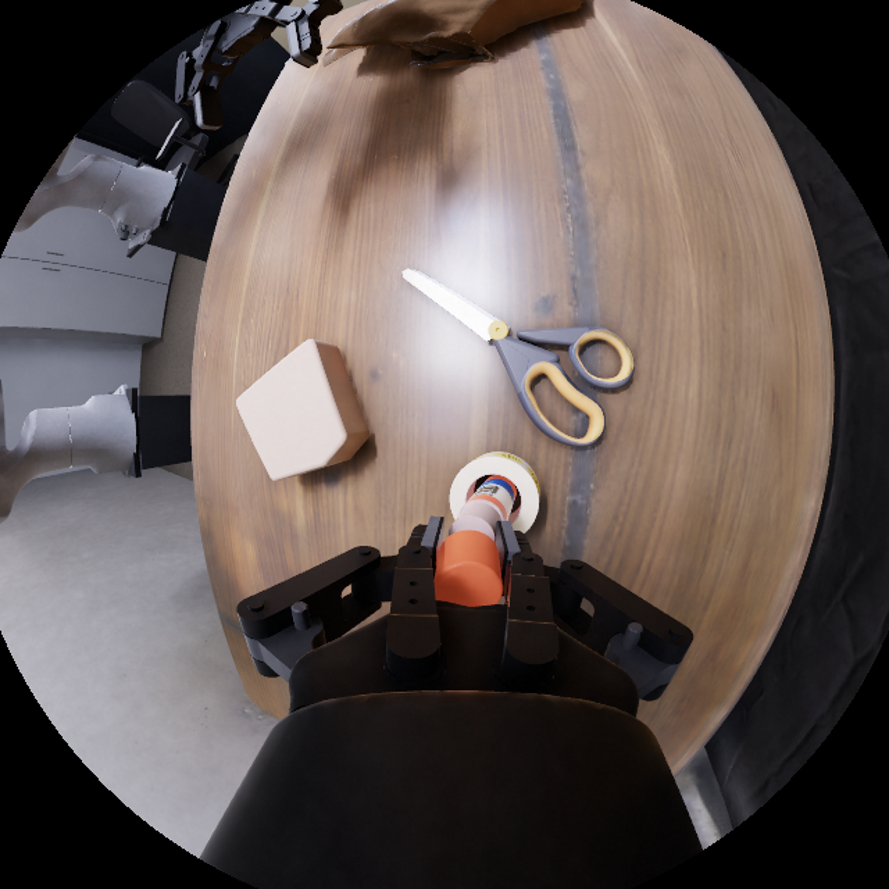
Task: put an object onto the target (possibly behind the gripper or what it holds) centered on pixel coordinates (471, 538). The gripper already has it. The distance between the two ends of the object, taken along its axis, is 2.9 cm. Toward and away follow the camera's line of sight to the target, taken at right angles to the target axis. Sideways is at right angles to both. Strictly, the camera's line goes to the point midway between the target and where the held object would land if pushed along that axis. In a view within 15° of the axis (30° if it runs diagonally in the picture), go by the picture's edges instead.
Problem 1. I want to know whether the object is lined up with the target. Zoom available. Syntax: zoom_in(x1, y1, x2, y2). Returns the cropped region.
zoom_in(380, 500, 530, 650)
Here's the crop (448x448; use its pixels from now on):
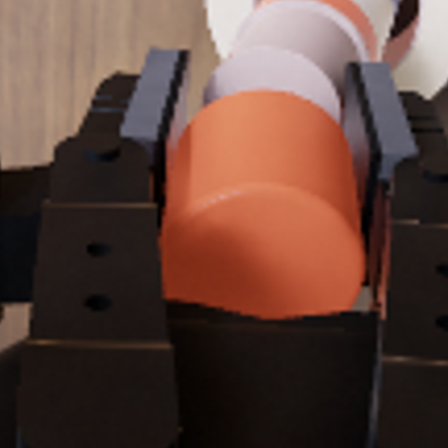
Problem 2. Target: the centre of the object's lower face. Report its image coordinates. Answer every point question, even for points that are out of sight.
(263, 168)
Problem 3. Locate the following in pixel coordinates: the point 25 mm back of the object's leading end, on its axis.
(260, 260)
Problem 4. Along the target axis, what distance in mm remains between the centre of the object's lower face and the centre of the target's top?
14.3 mm
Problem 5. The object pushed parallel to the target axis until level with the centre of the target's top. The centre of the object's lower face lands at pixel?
(282, 132)
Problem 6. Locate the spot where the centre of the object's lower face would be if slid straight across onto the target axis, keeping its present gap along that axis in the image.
(249, 149)
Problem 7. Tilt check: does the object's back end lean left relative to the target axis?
No
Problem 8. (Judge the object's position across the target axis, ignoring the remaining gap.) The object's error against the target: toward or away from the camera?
Away
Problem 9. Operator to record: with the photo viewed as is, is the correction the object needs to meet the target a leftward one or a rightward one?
Leftward
